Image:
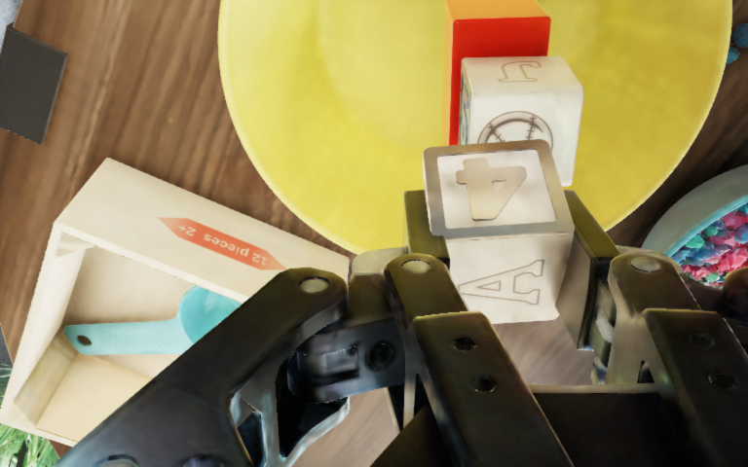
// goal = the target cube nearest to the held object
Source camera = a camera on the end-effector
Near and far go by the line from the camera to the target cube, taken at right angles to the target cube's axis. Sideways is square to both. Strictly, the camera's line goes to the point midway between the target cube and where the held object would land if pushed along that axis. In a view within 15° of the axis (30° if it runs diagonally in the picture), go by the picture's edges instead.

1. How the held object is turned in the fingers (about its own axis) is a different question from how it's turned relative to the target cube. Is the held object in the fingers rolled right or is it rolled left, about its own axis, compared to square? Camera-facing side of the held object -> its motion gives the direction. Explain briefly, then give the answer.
Across its leading end, its midline runs from [424, 194] to [542, 185]
Square in the fingers, that would run from [424, 189] to [541, 189]
So it's rolled about 6° left
Answer: left
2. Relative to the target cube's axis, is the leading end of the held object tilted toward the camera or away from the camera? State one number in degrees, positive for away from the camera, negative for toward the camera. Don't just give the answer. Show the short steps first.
Leading end at [482, 189]
30 mm back along its center line: [500, 281]
If it were straight, that would be at [498, 255]
The difference has a component of 28.5 px away from the camera
At about 3.82 px/mm, that's 28.5 / 3.82 = 7.5 mm
Its tail end leans asin(7.5 / 30) = 14° that way, so its leading end points toward the camera
Answer: -14
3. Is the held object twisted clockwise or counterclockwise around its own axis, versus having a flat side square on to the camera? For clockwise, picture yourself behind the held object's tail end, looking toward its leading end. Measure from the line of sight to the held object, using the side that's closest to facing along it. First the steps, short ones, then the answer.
Across its leading end, its midline runs from [424, 194] to [542, 185]
Square to the camera, that would run from [425, 201] to [542, 177]
So it's rolled about 10° clockwise
Answer: clockwise
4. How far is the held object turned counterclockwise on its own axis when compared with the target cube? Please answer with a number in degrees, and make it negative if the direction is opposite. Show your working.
Across its leading end, its midline runs from [424, 194] to [542, 185]
Matched to the target cube, that would run from [424, 191] to [541, 187]
So it's rolled about 3° counterclockwise
Answer: +3
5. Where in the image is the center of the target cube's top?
[523, 141]
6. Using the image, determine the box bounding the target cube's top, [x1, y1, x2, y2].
[465, 89, 586, 189]
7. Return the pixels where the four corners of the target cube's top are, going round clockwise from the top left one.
[470, 91], [586, 89], [572, 188], [465, 189]
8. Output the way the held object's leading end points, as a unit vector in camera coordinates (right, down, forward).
[-0.02, -0.71, 0.70]
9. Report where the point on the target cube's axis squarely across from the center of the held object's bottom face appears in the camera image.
[539, 181]
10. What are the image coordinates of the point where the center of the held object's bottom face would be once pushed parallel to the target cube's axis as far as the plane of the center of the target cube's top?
[473, 148]
